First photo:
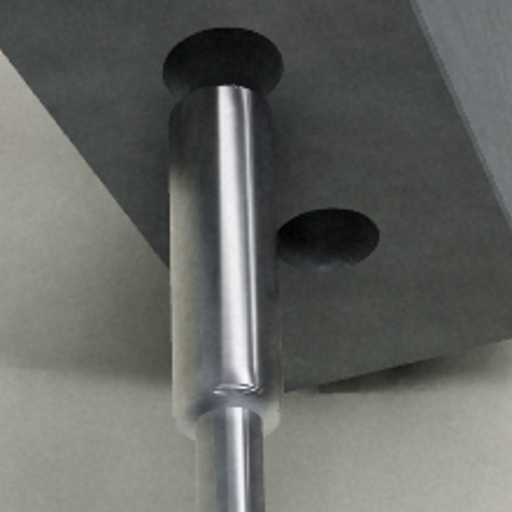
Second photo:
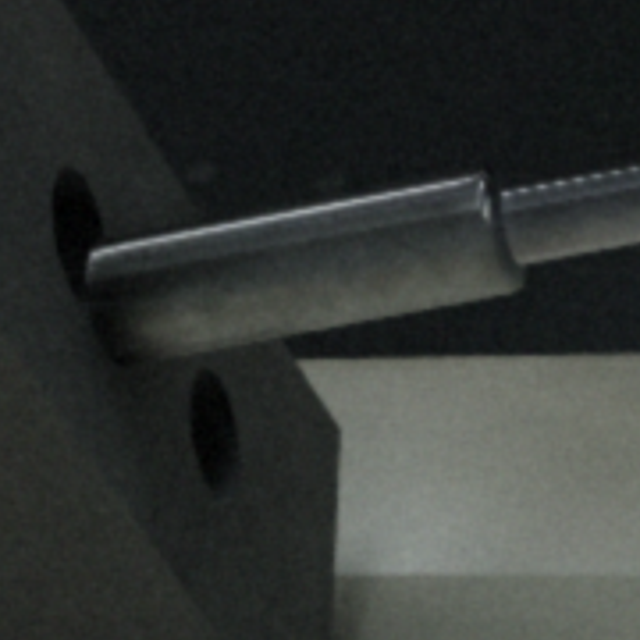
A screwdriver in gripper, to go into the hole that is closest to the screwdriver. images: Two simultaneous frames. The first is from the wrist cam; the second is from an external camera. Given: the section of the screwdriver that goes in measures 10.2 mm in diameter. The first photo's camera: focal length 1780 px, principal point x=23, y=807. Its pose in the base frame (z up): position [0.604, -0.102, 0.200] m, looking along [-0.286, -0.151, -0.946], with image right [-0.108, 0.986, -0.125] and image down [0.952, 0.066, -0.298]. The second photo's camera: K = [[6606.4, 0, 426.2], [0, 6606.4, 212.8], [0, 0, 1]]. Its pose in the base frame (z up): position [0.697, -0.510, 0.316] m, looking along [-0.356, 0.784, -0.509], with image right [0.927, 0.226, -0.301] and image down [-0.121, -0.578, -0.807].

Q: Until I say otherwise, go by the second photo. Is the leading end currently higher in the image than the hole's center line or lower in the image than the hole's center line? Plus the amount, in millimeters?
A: Lower, 6 mm
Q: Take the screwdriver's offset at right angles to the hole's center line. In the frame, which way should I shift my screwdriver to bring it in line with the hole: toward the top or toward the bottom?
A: top
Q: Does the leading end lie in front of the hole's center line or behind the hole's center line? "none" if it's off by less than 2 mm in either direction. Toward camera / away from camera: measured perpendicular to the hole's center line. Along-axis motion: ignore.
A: Behind
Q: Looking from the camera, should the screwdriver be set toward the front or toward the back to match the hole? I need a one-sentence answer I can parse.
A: It should be set toward the front.
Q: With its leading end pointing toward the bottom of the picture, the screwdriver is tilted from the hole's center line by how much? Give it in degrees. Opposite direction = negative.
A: 0.6
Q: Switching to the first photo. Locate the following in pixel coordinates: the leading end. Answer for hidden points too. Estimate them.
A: x=220, y=117
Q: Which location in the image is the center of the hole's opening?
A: x=222, y=70
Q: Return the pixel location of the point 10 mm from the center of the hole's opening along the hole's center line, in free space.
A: x=223, y=160
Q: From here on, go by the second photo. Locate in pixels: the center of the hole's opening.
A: x=79, y=236
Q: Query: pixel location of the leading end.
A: x=108, y=303
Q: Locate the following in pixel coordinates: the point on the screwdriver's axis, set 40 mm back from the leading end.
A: x=592, y=212
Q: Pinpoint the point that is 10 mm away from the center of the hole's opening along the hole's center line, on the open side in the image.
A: x=199, y=215
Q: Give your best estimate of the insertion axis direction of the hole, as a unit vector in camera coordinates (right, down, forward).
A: [-0.94, 0.17, 0.29]
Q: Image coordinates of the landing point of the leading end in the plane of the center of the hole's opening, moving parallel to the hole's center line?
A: x=105, y=304
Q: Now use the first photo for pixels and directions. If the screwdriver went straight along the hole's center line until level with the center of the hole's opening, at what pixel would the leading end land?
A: x=220, y=115
